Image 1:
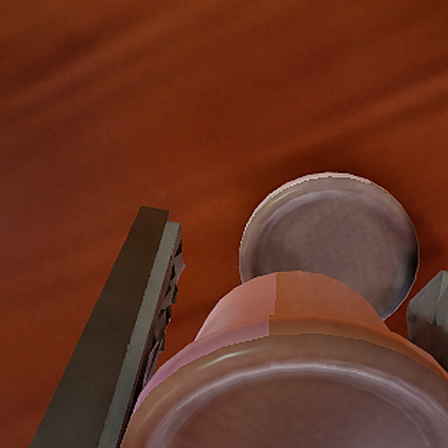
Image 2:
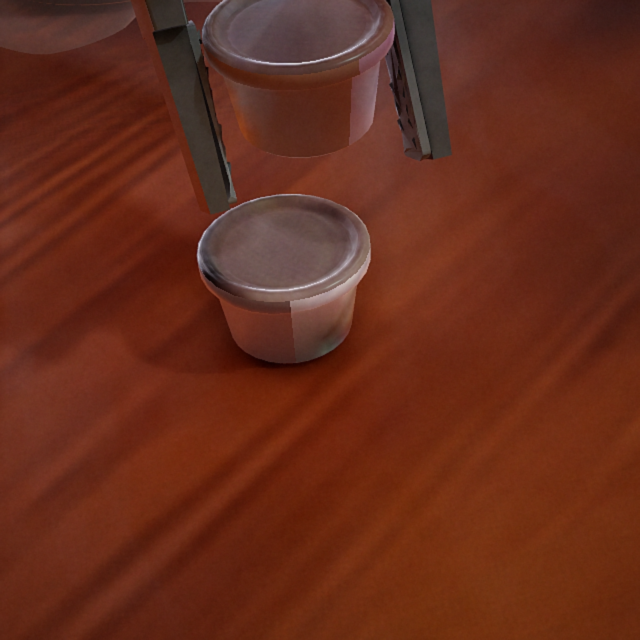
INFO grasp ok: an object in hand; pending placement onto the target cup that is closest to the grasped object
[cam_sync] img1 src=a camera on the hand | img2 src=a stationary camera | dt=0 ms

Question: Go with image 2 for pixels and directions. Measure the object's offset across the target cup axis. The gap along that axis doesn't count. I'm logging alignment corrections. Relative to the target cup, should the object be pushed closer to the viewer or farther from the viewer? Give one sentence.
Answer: It should be pushed closer to the viewer.
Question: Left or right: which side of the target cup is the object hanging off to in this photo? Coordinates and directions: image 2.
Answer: right
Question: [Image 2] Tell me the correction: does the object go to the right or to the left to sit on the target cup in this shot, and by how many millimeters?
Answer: To the left, 8 millimeters
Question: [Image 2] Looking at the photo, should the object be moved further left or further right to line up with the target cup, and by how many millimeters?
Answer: Further left, 8 mm
